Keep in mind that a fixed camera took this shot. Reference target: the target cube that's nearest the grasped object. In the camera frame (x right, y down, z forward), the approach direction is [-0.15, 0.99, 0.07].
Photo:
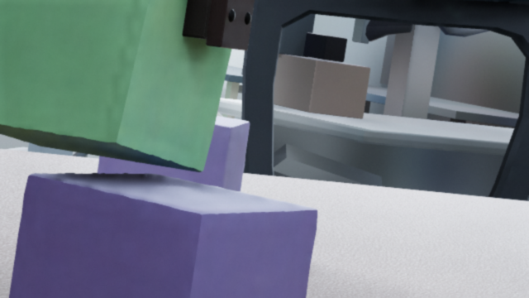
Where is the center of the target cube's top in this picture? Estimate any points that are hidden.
(175, 190)

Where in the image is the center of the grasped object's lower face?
(75, 146)

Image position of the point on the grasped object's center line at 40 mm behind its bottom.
(102, 10)

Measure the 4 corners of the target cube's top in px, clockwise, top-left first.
(25, 171), (153, 173), (320, 208), (202, 211)

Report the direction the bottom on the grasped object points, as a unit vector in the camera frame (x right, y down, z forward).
[-0.19, 0.98, -0.08]

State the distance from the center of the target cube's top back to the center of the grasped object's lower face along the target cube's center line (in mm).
7 mm

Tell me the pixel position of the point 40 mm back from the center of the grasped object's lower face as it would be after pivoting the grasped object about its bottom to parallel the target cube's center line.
(94, 8)

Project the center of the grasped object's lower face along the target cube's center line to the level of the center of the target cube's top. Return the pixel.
(72, 169)

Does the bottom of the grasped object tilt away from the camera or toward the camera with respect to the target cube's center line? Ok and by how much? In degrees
toward, 8.4°

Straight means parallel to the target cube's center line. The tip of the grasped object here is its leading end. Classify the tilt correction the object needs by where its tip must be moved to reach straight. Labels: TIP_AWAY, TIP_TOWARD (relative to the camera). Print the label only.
TIP_AWAY

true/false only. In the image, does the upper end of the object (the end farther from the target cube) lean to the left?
false

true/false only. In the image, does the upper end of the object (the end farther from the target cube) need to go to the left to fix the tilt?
true

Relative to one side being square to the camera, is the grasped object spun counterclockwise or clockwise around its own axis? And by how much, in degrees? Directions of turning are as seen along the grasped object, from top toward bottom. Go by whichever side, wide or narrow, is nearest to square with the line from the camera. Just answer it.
clockwise, 29.1°

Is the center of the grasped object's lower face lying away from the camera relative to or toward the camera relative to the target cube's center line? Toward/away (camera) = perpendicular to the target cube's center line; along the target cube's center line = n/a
away

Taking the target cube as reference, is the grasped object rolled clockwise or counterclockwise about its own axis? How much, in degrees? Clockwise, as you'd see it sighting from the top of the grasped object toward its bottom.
counterclockwise, 9.0°
